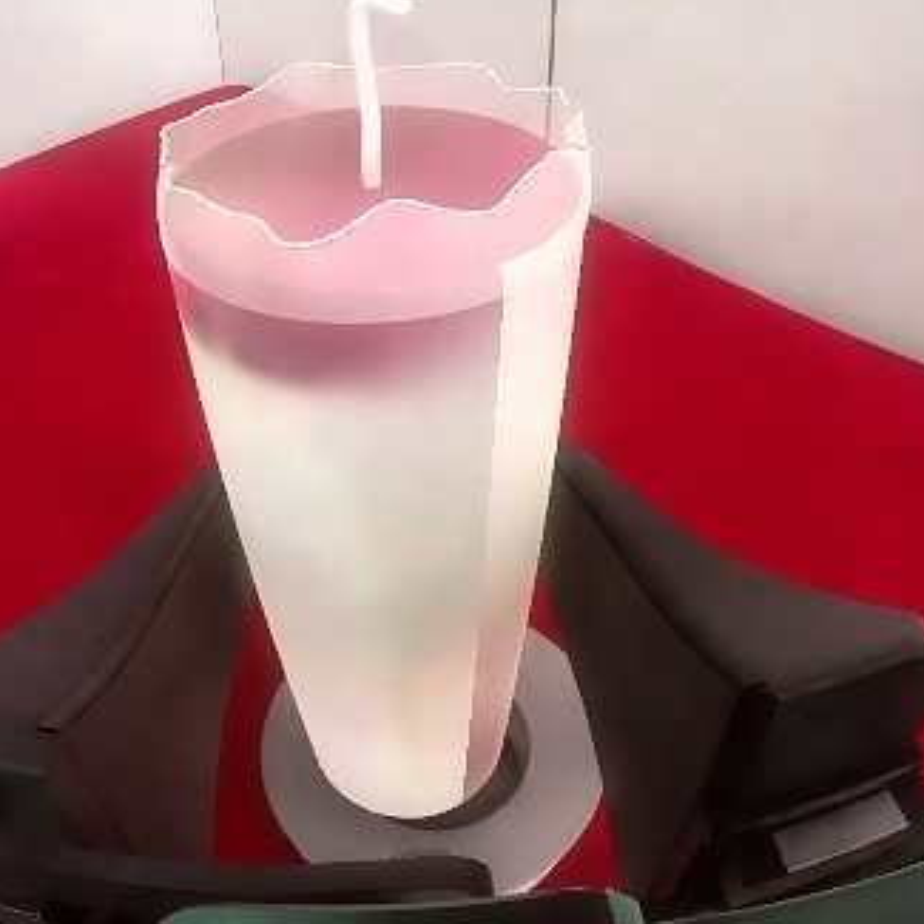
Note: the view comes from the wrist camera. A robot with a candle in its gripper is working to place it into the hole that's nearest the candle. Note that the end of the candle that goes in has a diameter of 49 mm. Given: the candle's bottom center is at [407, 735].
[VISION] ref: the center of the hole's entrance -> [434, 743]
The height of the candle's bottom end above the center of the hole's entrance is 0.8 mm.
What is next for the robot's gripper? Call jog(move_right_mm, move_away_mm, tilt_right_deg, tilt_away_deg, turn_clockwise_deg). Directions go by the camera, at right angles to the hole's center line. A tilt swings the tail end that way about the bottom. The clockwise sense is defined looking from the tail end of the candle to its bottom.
jog(6.9, -2.5, 0, -2, 0)
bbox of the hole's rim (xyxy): [339, 663, 530, 830]
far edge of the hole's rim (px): [432, 662]
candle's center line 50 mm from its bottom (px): [402, 650]
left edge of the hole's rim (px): [338, 743]
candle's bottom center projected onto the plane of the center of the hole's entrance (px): [407, 736]
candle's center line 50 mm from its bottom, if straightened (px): [402, 655]
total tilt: 1.6 degrees
